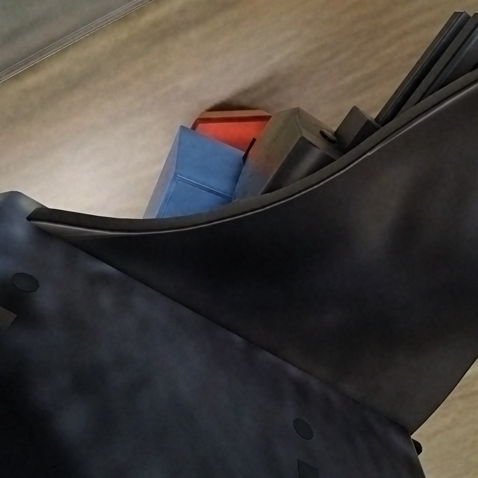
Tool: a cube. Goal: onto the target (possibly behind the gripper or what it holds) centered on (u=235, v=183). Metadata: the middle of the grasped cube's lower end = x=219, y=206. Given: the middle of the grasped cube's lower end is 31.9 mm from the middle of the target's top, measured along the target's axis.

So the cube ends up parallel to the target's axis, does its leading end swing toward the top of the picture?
No
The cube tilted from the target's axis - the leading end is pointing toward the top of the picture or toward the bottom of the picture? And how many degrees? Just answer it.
Up, 11 degrees
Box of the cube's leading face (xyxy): [135, 123, 306, 277]
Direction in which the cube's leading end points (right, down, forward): [-0.06, -0.45, 0.89]
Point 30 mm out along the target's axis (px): x=239, y=206
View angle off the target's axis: 10 degrees
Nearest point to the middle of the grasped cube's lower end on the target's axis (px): x=239, y=207
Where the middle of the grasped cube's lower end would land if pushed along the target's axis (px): x=219, y=182
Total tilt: 11 degrees
